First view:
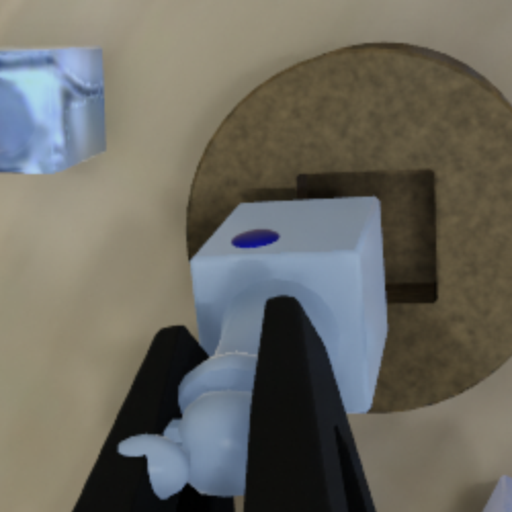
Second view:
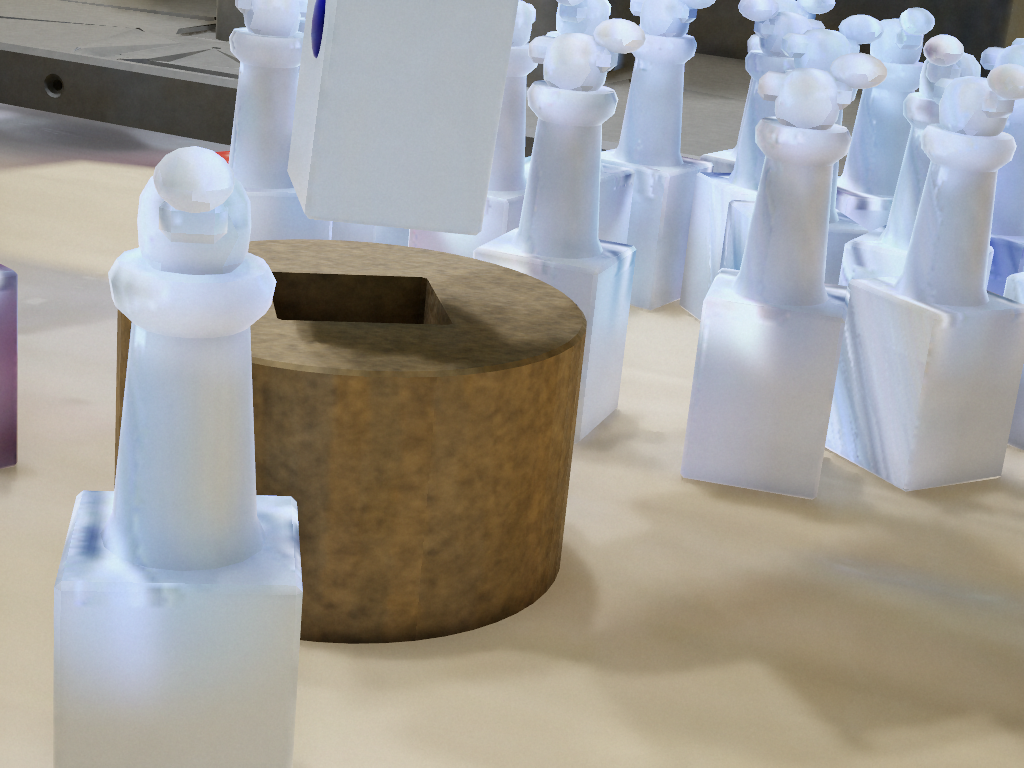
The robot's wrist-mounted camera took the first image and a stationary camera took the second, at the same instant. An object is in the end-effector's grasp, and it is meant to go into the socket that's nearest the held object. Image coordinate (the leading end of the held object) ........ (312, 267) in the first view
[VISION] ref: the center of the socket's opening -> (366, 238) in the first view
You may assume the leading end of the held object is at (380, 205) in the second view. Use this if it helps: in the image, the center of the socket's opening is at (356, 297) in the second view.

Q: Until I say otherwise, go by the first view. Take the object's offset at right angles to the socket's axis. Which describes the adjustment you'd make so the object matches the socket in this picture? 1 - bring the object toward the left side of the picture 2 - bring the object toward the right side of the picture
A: 2
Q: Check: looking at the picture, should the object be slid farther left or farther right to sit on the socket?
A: Farther right
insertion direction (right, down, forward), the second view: [-0.09, 0.94, 0.32]
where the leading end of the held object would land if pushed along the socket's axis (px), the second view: (373, 313)
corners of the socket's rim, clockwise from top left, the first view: (295, 174), (434, 168), (437, 303), (302, 304)
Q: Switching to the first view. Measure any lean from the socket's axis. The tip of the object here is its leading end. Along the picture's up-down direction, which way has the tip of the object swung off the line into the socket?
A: Upward
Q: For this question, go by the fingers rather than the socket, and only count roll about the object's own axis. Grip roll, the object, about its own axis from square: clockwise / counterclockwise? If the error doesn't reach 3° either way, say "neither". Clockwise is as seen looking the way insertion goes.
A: clockwise
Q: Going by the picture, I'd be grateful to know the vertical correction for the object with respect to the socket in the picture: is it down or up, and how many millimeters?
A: Up, 2.1 mm
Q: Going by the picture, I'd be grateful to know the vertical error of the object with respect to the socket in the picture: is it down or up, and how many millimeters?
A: Down, 2.1 mm
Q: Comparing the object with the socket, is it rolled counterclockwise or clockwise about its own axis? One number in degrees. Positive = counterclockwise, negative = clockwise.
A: 1
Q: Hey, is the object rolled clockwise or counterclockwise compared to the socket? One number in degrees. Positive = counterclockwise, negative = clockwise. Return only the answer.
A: 1
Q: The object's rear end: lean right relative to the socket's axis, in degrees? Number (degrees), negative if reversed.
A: -1
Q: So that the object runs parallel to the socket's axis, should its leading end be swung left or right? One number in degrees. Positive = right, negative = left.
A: -1
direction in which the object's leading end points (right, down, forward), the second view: [-0.16, 0.93, 0.33]
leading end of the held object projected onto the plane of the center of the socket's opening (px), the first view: (322, 247)
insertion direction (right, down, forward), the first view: [0.21, -0.23, 0.95]
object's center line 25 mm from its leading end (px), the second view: (405, 25)
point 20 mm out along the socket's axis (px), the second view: (365, 162)
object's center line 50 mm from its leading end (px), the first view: (256, 384)
